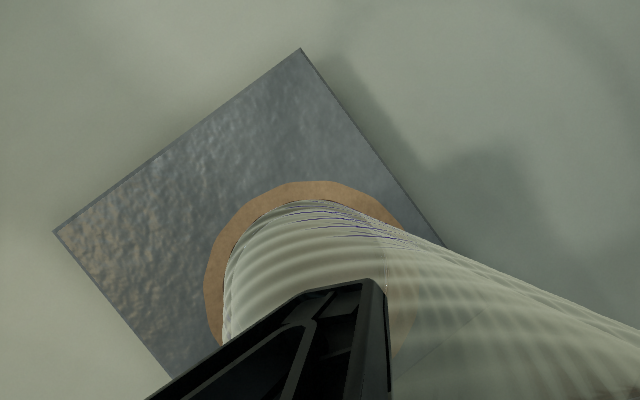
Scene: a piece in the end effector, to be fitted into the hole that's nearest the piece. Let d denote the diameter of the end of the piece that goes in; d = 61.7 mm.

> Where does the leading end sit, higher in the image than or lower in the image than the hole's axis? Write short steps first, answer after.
Leading end at [308, 281], hole at [313, 289]
Gap along the axis ≈ 5.6 mm
Pushed straight in, it lands at [307, 278]
Its miss has a component of 10.9 px up in the image
Scale that way ≈ 2.84 px/mm
Offset = 10.9 / 2.84 = 3.8 mm
So: Higher

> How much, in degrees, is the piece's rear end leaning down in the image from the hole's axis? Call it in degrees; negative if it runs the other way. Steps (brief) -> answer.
Leading end at [308, 281]
10 mm back along its center line: [315, 291]
If it were straight, that would be at [311, 286]
The difference has a component of 5.1 px down in the image
At about 3.07 px/mm, that's 5.1 / 3.07 = 1.7 mm
Its rear end leans asin(1.7 / 10) = 10° that way, so its leading end points up in the image
So: 10

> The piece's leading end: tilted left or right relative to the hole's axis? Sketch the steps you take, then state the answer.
Leading end at [308, 281]
10 mm back along its center line: [315, 291]
If it were straight, that would be at [311, 286]
The difference has a component of 3.8 px right
At about 3.08 px/mm, that's 3.8 / 3.08 = 1.2 mm
Its rear end leans asin(1.2 / 10) = 7° that way, so its leading end points left
So: Left
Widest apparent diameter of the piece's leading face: 169 px
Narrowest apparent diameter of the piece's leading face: 155 px
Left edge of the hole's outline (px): [222, 291]
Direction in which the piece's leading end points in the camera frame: [-0.23, -0.20, 0.95]
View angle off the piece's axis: 23°
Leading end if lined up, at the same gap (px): [315, 292]
